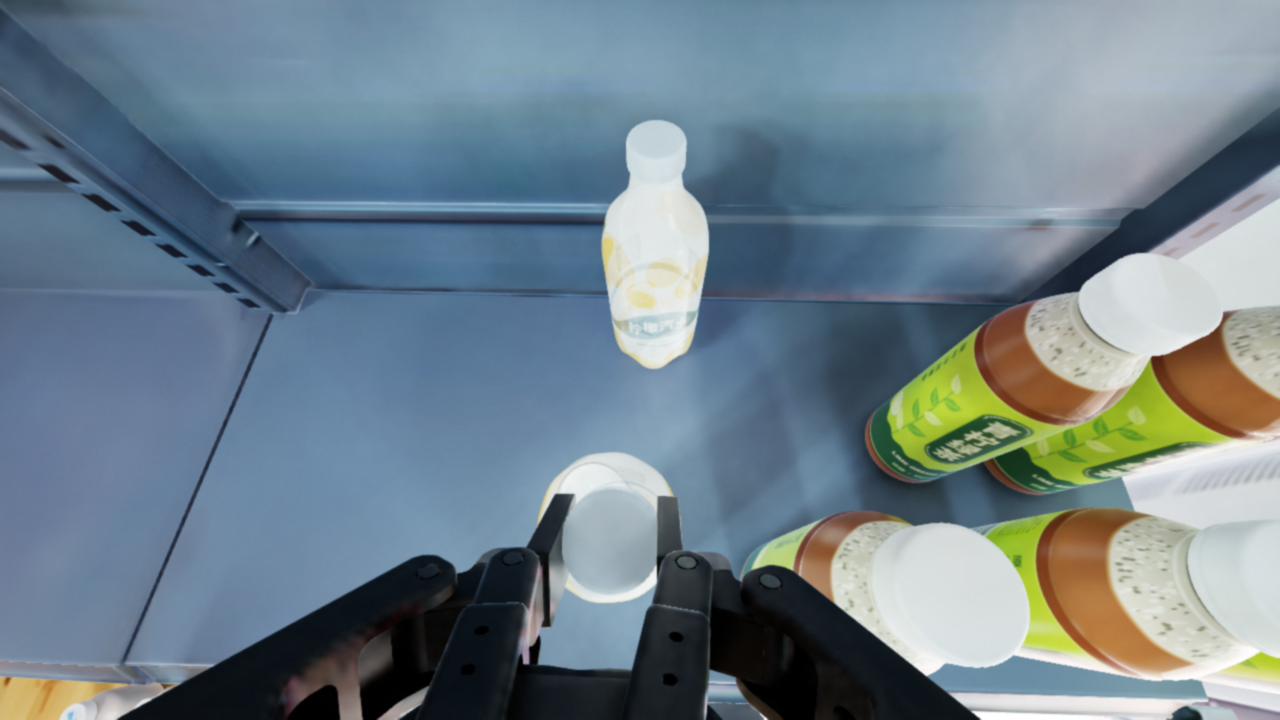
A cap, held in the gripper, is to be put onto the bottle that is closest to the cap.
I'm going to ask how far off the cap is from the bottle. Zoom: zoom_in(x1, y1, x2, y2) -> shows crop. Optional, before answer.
zoom_in(500, 360, 790, 650)
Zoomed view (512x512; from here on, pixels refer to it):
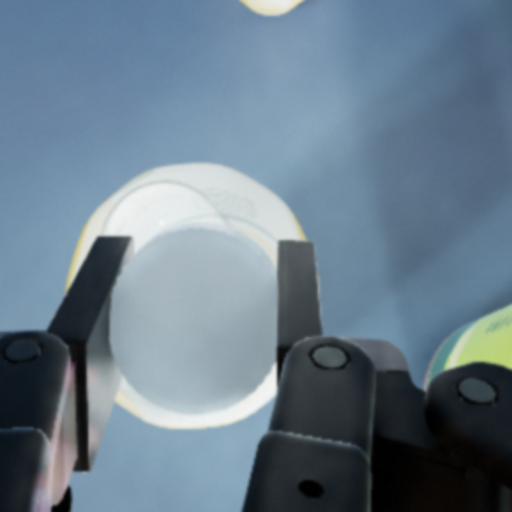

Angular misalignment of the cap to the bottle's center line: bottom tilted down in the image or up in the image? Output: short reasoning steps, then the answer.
Bottom at (201, 307)
10 mm back along its center line: (197, 316)
If it were straight, that would be at (197, 302)
The difference has a component of 13.7 px down in the image
At about 6.28 px/mm, that's 13.7 / 6.28 = 2.2 mm
Its tail end leans asin(2.2 / 10) = 13° that way, so its bottom points up in the image
Answer: up

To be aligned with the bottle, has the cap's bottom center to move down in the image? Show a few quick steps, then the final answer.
Bottom at (201, 307), bottle at (162, 243)
Gap along the axis ≈ 6.2 mm
Pushed straight on, it lands at (204, 310)
Its miss has a component of 67.5 px down in the image
Scale that way ≈ 5.5 px/mm
Offset = 67.5 / 5.5 = 12.3 mm
Answer: no
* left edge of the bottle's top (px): (98, 243)
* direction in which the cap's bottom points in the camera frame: [0.02, 0.21, 0.98]
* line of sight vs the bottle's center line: 11°
